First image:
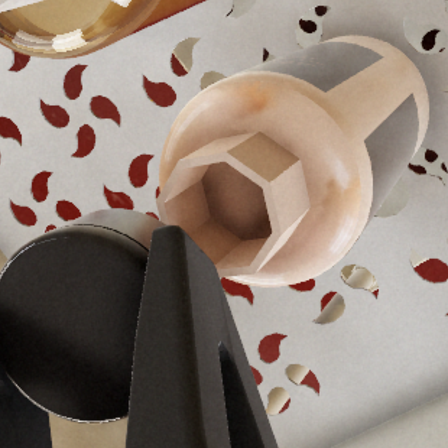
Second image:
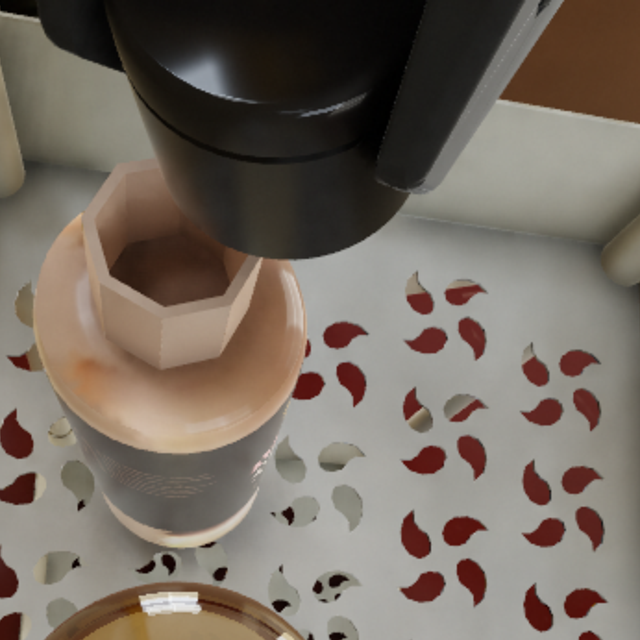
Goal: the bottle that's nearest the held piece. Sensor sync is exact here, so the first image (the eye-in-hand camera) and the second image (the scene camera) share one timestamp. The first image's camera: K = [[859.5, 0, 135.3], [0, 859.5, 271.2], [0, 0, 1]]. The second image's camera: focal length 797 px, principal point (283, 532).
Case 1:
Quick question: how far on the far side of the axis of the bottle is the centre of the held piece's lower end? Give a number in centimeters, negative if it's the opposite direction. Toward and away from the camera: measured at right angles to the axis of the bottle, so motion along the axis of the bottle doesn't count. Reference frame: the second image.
0.1
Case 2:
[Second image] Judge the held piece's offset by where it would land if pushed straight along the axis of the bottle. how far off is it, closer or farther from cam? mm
farther, 1 mm
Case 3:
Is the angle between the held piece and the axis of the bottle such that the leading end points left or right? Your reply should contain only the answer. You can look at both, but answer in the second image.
Right
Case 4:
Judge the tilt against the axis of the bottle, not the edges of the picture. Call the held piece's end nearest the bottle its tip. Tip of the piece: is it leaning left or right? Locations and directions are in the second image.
Right.
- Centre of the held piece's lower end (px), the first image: (121, 295)
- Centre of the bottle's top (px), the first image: (216, 217)
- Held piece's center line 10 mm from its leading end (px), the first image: (97, 314)
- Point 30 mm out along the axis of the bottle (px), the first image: (132, 285)
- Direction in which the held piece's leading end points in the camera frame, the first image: [0.32, -0.24, 0.92]
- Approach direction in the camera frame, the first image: [0.44, -0.35, 0.83]
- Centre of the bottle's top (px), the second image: (174, 233)
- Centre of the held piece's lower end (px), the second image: (289, 137)
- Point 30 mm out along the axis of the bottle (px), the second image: (188, 33)
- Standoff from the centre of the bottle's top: 1.9 cm
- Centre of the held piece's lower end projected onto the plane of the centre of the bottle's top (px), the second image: (262, 241)
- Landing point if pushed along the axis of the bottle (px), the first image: (173, 253)
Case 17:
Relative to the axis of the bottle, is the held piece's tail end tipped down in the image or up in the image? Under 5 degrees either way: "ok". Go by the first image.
Up
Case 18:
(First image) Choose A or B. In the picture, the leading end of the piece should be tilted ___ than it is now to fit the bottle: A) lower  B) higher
B
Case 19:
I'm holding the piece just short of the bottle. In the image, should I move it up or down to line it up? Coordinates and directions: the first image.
up
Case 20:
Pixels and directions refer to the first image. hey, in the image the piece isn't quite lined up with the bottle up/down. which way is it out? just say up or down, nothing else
down
